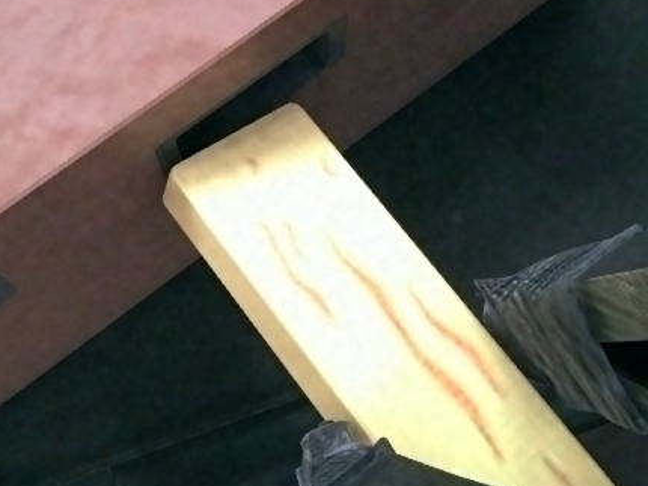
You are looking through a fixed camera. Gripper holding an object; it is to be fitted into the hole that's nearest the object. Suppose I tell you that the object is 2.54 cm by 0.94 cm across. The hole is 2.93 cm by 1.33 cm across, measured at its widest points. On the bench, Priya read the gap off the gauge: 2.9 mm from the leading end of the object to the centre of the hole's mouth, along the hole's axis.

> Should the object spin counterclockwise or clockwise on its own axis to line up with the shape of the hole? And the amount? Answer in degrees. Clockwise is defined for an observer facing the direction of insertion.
Counterclockwise, 19°

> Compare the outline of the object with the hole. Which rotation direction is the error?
Clockwise
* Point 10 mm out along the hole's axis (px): [294, 147]
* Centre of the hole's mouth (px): [255, 99]

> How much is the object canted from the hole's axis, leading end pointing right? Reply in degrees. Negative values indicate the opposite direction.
0
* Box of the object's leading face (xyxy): [157, 97, 295, 197]

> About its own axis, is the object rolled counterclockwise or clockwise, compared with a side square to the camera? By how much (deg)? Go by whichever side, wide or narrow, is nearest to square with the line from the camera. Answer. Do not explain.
Clockwise, 27°
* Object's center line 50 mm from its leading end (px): [433, 409]
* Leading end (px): [227, 146]
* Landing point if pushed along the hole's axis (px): [216, 133]

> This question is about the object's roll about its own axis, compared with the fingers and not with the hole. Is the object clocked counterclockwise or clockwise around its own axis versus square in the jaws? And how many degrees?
Clockwise, 11°
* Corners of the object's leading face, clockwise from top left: [165, 168], [295, 97], [281, 128], [157, 197]
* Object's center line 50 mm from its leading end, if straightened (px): [434, 408]
